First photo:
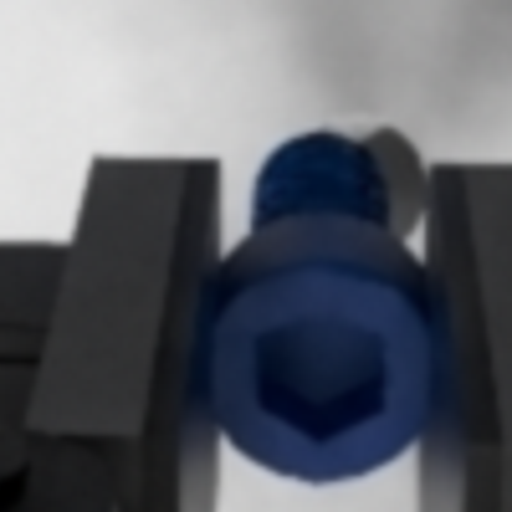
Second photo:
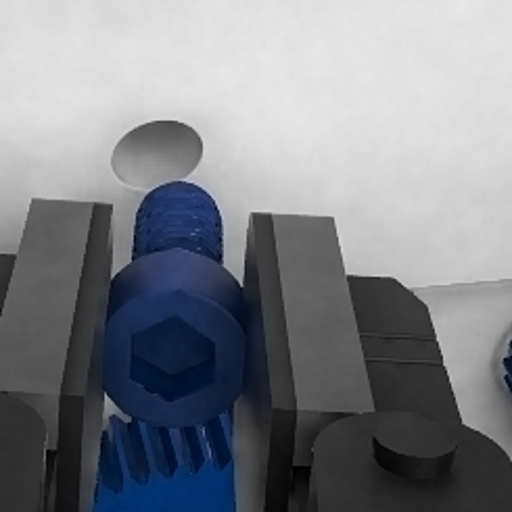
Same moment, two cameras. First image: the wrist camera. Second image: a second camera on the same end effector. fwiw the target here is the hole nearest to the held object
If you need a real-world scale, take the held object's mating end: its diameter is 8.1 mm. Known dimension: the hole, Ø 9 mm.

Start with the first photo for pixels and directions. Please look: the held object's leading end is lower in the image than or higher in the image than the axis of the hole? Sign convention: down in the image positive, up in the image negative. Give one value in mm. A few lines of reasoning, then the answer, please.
Leading end at (320, 192), hole at (357, 188)
Gap along the axis ≈ 9.7 mm
Pushed straight in, it lands at (356, 193)
Its miss has a component of 5.3 px down in the image
Scale that way ≈ 15.53 px/mm
Offset = 5.3 / 15.53 = 0.3 mm
Answer: 0.3
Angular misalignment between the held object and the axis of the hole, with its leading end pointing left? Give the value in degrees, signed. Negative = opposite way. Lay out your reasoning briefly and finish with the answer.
Leading end at (320, 192)
20 mm back along its center line: (321, 316)
If it were straight, that would be at (232, 189)
The difference has a component of 80.4 px right
At about 17.62 px/mm, that's 80.4 / 17.62 = 4.6 mm
Its tail end leans asin(4.6 / 20) = 13° that way, so its leading end points left
Answer: 13
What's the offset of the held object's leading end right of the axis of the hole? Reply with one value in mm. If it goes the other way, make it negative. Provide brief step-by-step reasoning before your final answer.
Leading end at (320, 192), hole at (357, 188)
Gap along the axis ≈ 9.7 mm
Pushed straight in, it lands at (356, 193)
Its miss has a component of 0.8 px left
Scale that way ≈ 15.13 px/mm
Offset = 0.8 / 15.13 = 0.1 mm
Answer: -0.1
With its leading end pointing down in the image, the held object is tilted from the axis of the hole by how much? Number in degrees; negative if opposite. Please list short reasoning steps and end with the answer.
Leading end at (320, 192)
20 mm back along its center line: (321, 316)
If it were straight, that would be at (232, 189)
The difference has a component of 126.9 px down in the image
At about 18.23 px/mm, that's 126.9 / 18.23 = 7.0 mm
Its tail end leans asin(7.0 / 20) = 20° that way, so its leading end points up in the image
Answer: -20
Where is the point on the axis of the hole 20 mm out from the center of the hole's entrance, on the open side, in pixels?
(278, 184)
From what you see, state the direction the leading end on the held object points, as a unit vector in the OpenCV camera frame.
[0.03, -0.34, 0.94]
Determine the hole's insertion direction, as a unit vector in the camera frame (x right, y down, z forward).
[0.27, 0.01, 0.96]
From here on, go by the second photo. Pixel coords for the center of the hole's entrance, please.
(157, 156)
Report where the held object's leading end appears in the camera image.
(179, 221)
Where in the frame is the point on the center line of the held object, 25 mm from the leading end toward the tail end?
(173, 343)
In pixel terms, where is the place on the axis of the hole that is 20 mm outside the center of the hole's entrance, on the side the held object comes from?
(202, 302)
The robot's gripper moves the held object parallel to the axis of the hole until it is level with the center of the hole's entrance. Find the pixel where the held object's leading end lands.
(158, 154)
